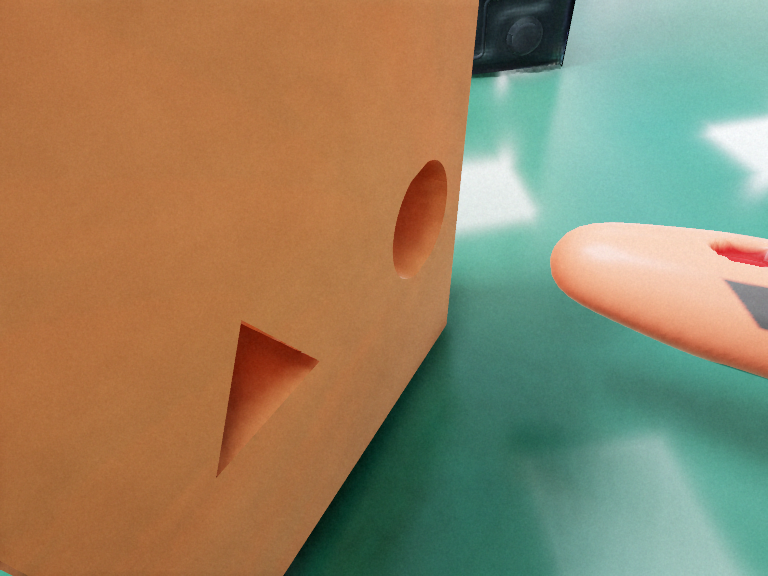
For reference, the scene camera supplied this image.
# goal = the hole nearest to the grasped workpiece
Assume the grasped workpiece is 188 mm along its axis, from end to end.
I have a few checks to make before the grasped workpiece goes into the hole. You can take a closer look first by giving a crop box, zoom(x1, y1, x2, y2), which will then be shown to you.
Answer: zoom(308, 20, 768, 480)
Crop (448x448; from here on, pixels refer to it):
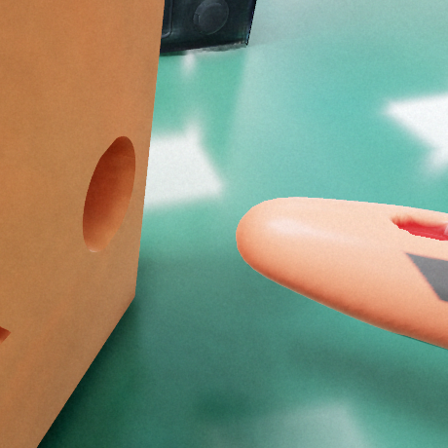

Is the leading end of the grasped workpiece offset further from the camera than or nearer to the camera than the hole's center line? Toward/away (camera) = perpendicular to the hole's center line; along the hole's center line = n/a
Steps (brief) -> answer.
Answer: Leading end at (237, 226), hole at (111, 196)
Gap along the axis ≈ 27.8 mm
Pushed straight in, it lands at (125, 196)
Its miss has a component of 13.8 px further from the camera
Scale that way ≈ 1.43 px/mm
Offset = 13.8 / 1.43 = 9.7 mm
So: further
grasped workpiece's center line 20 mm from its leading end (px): (336, 253)
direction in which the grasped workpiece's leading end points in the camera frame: [-0.86, -0.30, 0.40]
